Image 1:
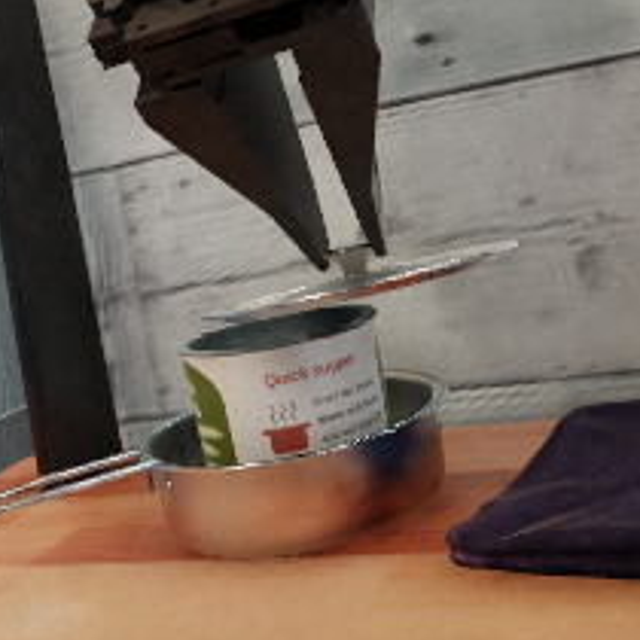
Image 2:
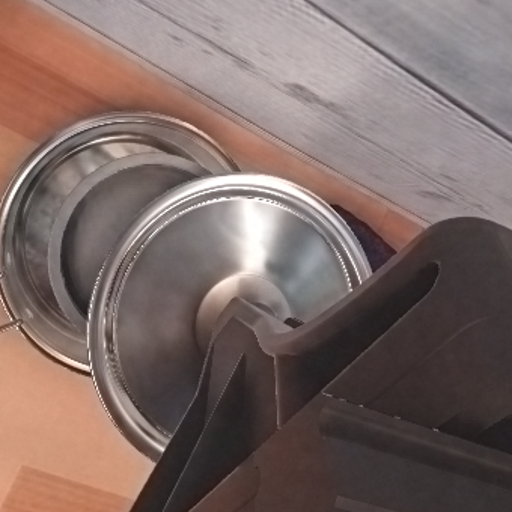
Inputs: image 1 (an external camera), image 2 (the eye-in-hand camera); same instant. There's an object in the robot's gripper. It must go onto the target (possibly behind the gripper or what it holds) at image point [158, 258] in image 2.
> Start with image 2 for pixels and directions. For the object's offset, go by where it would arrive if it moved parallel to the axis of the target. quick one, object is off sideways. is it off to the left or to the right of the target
to the right

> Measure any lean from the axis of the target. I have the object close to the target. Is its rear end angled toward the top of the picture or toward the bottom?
Top

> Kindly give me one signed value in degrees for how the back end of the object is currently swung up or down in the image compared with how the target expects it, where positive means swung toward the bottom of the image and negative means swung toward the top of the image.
-5°

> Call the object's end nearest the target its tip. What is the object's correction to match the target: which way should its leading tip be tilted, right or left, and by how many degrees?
Left, 2 degrees

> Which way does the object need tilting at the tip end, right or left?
Left

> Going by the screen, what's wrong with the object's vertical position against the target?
It's low

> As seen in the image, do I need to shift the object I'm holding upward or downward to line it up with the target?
upward

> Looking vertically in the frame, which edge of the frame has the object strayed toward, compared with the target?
The bottom edge
